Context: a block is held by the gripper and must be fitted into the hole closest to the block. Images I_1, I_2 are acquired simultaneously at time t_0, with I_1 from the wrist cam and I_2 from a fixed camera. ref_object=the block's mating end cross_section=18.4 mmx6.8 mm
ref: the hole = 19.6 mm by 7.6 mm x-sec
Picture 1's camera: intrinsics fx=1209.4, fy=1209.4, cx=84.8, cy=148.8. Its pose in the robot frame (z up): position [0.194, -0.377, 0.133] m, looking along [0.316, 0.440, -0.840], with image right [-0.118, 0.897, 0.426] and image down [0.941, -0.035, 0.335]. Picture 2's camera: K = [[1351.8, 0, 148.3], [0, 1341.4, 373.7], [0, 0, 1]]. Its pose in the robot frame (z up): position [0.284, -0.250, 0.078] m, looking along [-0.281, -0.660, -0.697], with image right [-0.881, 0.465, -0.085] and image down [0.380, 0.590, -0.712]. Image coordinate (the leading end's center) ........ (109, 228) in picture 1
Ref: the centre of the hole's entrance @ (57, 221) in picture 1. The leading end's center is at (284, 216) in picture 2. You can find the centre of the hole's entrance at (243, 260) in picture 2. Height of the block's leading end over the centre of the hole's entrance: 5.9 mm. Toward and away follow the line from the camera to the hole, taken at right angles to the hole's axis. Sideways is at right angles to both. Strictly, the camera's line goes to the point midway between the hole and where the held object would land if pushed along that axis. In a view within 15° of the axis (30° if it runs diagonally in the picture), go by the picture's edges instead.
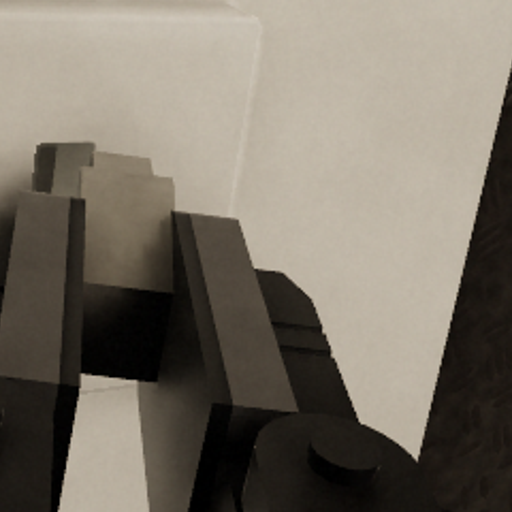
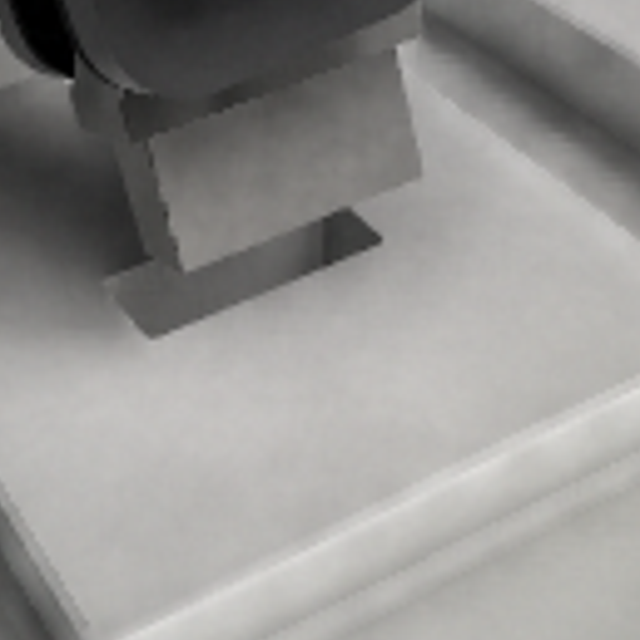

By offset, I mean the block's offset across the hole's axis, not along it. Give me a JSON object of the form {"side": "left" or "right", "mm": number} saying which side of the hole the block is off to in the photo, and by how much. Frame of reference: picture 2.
{"side": "right", "mm": 3}

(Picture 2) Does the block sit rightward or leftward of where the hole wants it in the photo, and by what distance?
Rightward, 3 mm

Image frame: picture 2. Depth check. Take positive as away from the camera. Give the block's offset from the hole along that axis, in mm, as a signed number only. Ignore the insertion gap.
-3

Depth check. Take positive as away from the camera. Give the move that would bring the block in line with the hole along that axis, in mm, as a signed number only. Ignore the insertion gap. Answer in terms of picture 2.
+3

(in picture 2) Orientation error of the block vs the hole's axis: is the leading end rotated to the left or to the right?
right

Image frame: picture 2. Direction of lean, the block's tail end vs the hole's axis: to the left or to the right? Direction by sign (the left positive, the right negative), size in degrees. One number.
12

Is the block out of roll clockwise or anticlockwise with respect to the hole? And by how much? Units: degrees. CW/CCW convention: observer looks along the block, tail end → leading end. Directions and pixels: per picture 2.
1° clockwise

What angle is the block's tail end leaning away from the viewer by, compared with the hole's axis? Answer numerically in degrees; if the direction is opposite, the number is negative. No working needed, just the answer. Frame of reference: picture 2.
21

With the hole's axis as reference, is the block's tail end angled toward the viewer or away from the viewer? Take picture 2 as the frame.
away
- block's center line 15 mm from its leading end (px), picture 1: (114, 285)
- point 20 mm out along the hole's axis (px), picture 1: (135, 294)
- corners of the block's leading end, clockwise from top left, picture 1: (91, 150), (151, 158), (125, 303), (68, 296)
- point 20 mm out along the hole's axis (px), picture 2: (231, 14)
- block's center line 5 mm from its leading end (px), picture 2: (266, 146)
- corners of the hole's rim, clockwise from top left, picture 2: (101, 280), (328, 188), (385, 240), (149, 339)
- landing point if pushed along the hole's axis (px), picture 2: (285, 281)
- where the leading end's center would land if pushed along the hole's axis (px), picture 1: (87, 209)

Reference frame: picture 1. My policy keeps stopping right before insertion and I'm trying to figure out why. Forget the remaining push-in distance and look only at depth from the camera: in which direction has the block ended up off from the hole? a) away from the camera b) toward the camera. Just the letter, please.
a

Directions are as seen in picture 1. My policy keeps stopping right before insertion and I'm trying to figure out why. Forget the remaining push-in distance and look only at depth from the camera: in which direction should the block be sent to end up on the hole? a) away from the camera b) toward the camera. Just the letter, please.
b

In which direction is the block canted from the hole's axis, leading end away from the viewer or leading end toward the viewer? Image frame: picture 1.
away
